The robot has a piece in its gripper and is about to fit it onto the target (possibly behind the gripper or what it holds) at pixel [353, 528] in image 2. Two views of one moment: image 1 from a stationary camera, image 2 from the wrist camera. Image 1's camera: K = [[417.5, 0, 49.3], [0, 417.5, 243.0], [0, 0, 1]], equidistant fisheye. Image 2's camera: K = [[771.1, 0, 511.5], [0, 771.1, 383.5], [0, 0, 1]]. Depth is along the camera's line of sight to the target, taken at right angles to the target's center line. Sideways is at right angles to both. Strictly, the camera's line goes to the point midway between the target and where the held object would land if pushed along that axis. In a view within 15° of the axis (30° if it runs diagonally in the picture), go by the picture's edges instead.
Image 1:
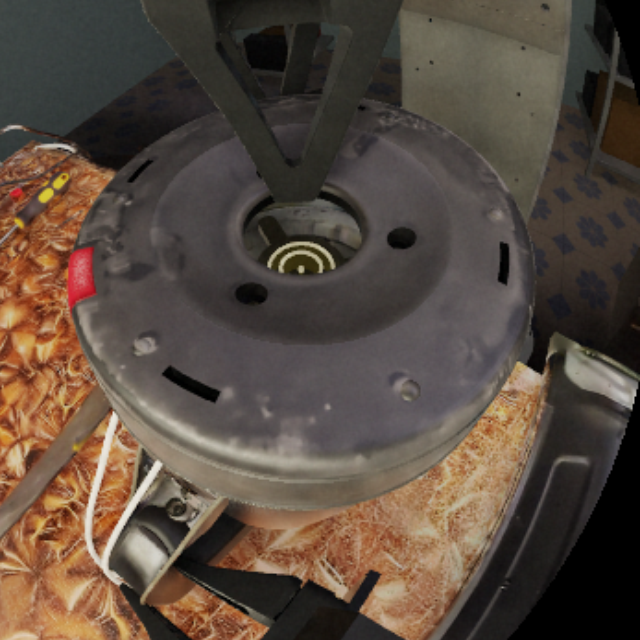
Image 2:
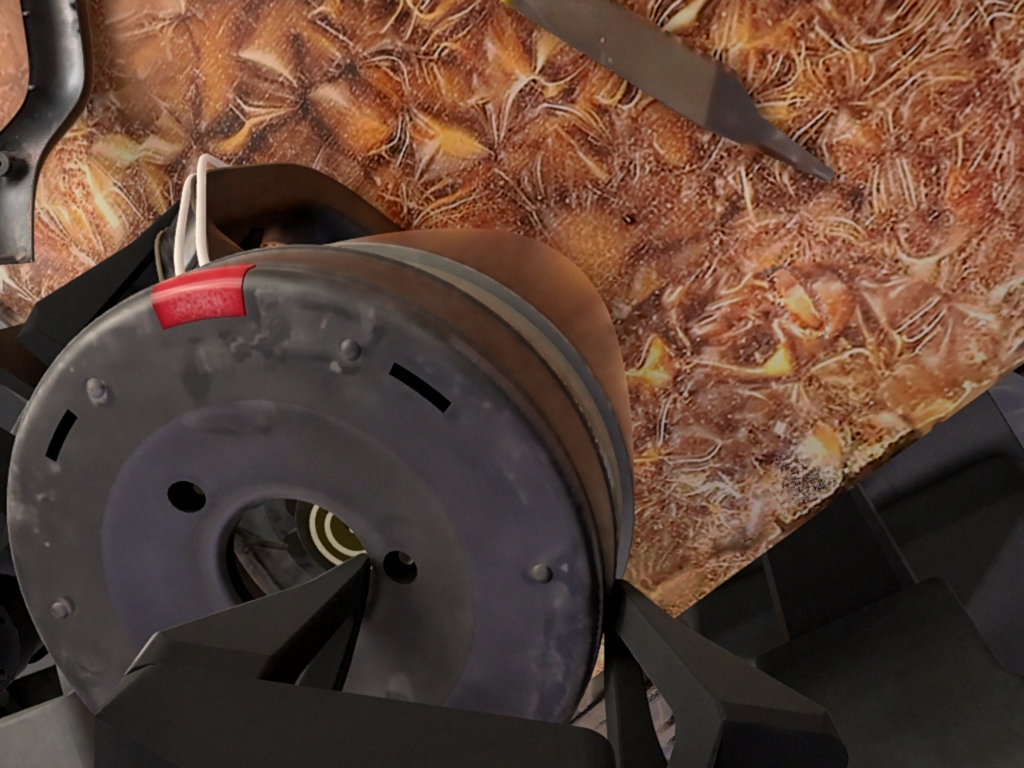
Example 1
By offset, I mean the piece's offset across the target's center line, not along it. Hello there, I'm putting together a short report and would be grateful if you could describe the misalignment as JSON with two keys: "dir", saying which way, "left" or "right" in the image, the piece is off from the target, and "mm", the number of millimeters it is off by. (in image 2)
{"dir": "left", "mm": 4}
